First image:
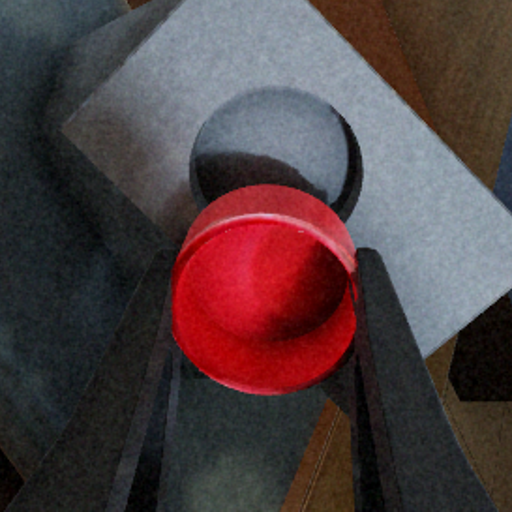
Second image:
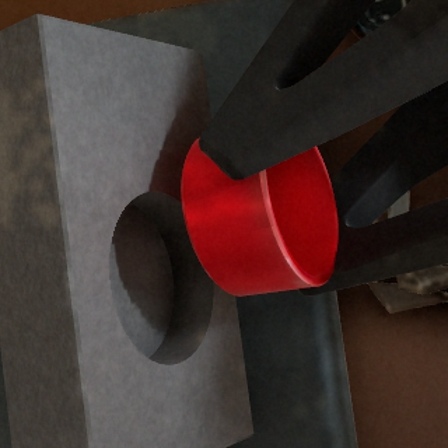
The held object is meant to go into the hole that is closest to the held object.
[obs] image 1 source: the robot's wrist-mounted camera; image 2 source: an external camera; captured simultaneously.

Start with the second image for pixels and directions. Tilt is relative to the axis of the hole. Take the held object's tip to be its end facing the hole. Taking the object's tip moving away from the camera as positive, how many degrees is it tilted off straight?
-5°

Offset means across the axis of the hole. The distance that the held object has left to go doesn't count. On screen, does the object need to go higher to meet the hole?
No

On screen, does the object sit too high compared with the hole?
Yes

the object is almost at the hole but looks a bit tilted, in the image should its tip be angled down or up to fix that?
its tip should be angled up.

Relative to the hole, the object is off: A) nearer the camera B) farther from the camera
B

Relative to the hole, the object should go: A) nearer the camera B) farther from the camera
A

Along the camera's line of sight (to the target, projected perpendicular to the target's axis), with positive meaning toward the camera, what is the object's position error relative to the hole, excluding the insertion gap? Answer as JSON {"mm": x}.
{"mm": -12}
